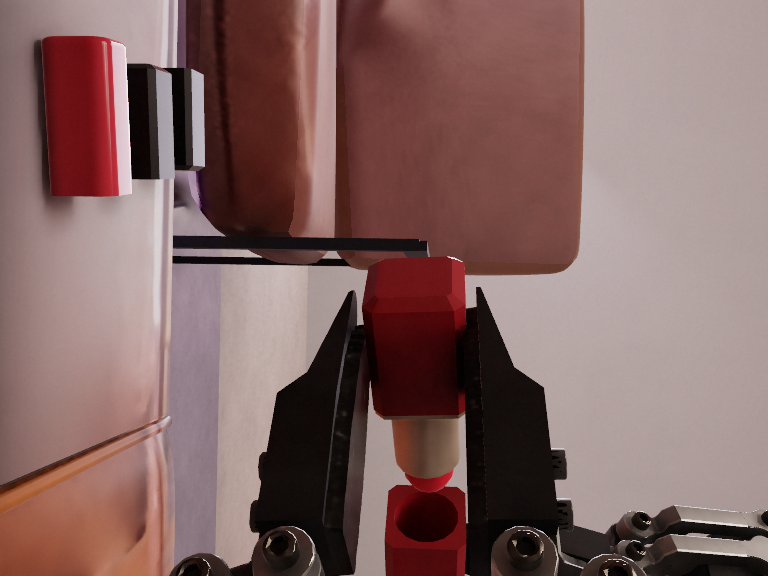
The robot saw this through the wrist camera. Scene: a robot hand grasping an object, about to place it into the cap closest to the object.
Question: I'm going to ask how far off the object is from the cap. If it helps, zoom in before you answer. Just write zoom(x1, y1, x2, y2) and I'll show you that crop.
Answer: zoom(340, 266, 650, 576)
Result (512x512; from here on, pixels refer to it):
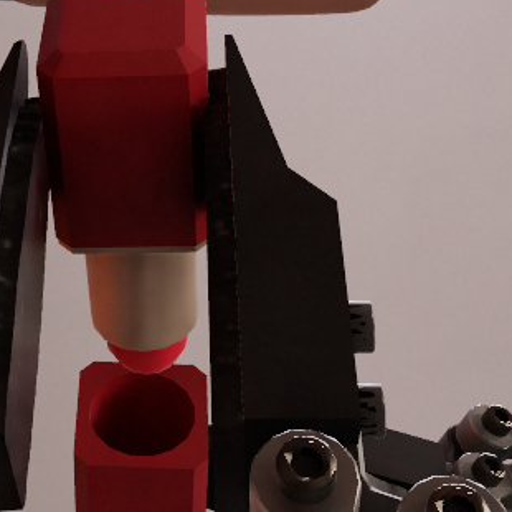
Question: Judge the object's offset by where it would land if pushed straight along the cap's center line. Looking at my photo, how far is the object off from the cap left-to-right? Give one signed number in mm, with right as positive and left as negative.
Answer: +1 mm
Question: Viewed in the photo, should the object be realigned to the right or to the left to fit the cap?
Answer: Left
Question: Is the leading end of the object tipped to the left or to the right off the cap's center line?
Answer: right
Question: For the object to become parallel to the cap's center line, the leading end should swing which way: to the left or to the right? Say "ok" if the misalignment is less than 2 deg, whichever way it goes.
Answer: left
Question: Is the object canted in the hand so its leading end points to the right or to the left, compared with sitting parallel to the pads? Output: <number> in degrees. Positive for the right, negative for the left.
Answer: 0.4
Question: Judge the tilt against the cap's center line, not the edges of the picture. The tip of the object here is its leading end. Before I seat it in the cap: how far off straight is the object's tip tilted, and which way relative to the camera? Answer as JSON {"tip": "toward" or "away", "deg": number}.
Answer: {"tip": "toward", "deg": 2.0}
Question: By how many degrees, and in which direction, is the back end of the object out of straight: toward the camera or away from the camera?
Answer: 2.0°, away from the camera
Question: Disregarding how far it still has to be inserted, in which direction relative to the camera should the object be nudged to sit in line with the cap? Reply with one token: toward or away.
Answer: away
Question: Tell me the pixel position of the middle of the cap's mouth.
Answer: (142, 413)
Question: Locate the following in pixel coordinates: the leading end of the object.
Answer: (148, 359)
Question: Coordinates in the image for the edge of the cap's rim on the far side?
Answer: (142, 371)
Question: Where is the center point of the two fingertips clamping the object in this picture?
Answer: (125, 44)
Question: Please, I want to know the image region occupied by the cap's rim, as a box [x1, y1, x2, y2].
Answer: [89, 372, 194, 456]
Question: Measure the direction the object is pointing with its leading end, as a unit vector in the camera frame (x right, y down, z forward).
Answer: [0.08, 0.84, 0.53]
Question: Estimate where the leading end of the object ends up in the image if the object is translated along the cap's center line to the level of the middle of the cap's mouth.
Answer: (147, 435)
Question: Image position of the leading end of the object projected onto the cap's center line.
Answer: (142, 336)
